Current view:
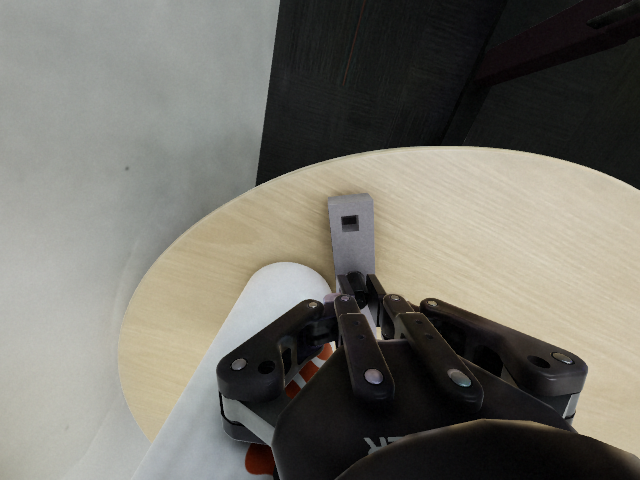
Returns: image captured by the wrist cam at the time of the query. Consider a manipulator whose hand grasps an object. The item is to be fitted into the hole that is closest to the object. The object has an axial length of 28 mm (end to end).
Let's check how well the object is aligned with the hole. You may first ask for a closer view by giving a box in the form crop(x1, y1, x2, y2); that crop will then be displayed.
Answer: crop(310, 220, 410, 320)
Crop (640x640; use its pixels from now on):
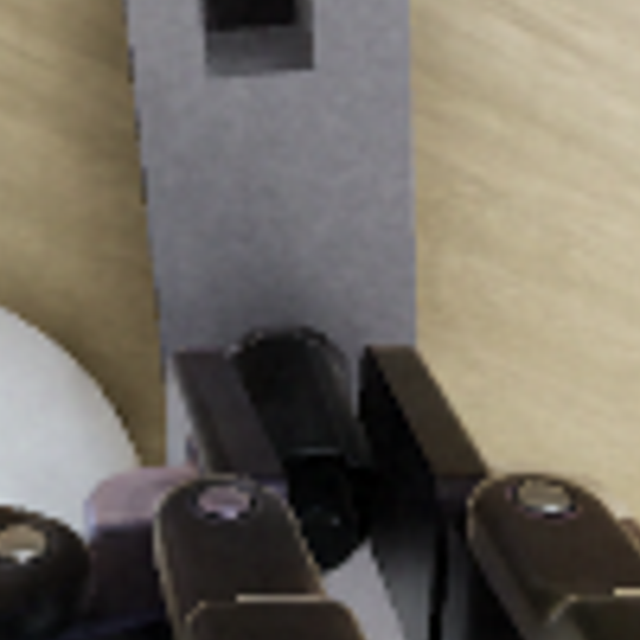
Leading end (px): x=277, y=381
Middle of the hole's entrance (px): x=281, y=384
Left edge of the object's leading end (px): x=216, y=392
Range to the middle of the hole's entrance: 18.9 cm
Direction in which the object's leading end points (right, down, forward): [-0.02, -0.50, 0.87]
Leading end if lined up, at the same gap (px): x=286, y=406
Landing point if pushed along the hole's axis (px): x=273, y=359

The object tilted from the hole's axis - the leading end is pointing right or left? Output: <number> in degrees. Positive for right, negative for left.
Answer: -2

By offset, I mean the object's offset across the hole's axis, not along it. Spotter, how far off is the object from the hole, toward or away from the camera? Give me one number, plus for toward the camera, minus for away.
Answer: +4.0 mm

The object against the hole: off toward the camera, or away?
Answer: toward the camera

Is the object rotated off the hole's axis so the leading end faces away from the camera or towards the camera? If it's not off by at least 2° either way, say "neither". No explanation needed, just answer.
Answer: Towards

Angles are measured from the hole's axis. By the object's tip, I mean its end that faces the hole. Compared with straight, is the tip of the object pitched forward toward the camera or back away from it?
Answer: The tip is pitched forward toward the camera.
